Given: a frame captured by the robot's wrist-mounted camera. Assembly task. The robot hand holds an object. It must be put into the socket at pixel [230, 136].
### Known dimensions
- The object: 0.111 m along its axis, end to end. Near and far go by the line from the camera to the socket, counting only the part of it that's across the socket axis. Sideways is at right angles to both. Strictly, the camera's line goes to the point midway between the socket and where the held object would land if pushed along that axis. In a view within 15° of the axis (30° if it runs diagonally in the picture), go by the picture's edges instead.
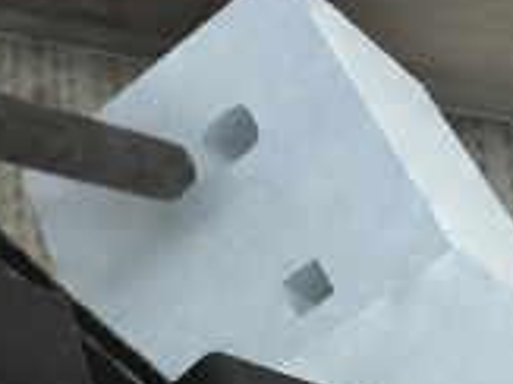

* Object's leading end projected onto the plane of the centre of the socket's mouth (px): [219, 202]
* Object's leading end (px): [177, 175]
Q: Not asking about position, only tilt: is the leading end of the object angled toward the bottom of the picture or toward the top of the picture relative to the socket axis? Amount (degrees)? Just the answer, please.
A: Up, 12°
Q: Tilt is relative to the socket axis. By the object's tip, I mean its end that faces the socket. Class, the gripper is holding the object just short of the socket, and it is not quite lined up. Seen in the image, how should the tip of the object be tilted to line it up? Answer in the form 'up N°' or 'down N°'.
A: down 12°
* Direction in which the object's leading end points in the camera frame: [0.76, 0.19, 0.62]
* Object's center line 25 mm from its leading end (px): [44, 139]
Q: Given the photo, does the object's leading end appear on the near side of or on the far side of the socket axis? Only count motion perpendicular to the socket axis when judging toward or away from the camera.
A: Near side
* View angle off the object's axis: 43°
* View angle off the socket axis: 42°
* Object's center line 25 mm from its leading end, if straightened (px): [61, 99]
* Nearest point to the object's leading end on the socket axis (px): [190, 108]
